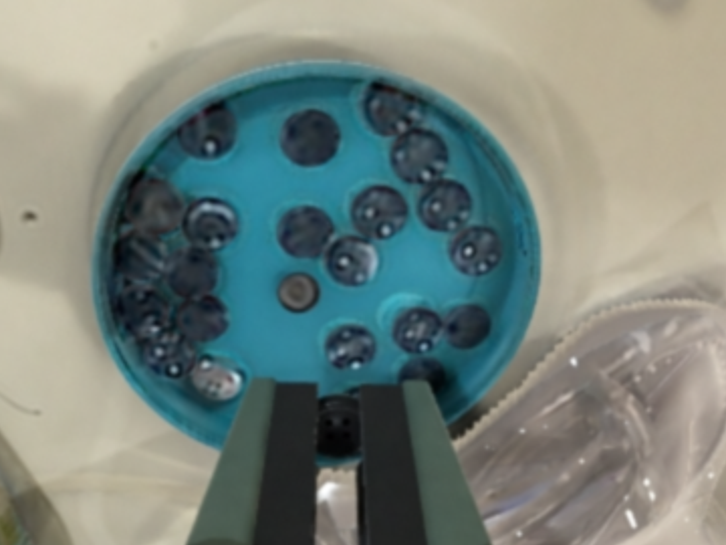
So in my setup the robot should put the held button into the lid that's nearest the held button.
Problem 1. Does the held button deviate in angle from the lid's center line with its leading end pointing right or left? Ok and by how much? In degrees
5.0 degrees right
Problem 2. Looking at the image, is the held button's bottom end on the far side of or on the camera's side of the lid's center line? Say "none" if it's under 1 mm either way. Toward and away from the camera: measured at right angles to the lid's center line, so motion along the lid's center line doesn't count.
far side
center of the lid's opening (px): [320, 297]
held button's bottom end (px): [338, 421]
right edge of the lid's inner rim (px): [535, 268]
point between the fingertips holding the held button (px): [338, 439]
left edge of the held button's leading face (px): [302, 424]
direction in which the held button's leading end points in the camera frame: [0.00, -0.56, 0.83]
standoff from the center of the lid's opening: 35.4 mm
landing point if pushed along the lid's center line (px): [323, 322]
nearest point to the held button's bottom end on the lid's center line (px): [335, 392]
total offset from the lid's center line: 6.6 mm
